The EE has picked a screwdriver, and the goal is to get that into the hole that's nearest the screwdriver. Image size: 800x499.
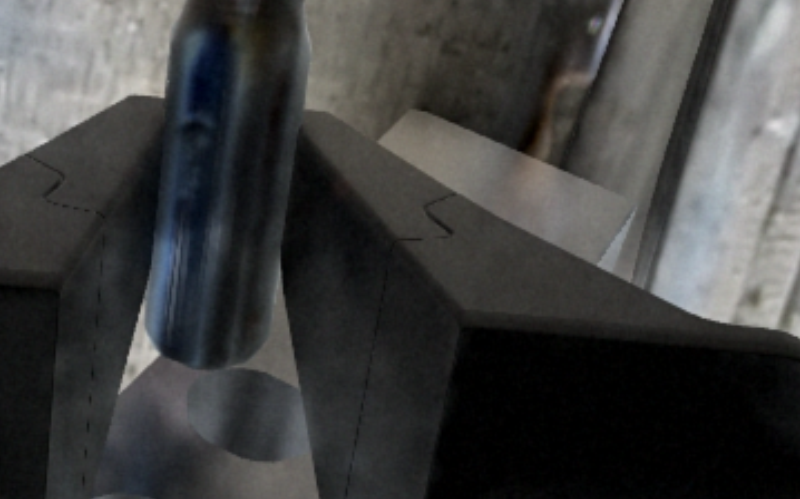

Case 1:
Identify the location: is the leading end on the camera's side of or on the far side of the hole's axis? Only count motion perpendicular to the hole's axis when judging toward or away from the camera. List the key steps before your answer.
Leading end at (202, 347), hole at (252, 413)
Gap along the axis ≈ 2.7 mm
Pushed straight in, it lands at (197, 365)
Its miss has a component of 31.5 px away from the camera
Scale that way ≈ 5.42 px/mm
Offset = 31.5 / 5.42 = 5.8 mm
Final answer: Far side
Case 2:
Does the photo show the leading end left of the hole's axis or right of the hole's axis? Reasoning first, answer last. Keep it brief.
Leading end at (202, 347), hole at (252, 413)
Gap along the axis ≈ 2.7 mm
Pushed straight in, it lands at (197, 365)
Its miss has a component of 65.8 px left
Scale that way ≈ 8.89 px/mm
Offset = 65.8 / 8.89 = 7.4 mm
Final answer: Left
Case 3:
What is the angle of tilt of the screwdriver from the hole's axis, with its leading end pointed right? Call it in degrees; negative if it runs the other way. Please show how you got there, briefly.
Leading end at (202, 347)
30 mm back along its center line: (232, 121)
If it were straight, that would be at (260, 125)
The difference has a component of 28.0 px left
At about 9.49 px/mm, that's 28.0 / 9.49 = 3.0 mm
Its tail end leans asin(3.0 / 30) = 6° that way, so its leading end points right
Final answer: 6
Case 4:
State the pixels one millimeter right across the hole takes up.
9.0
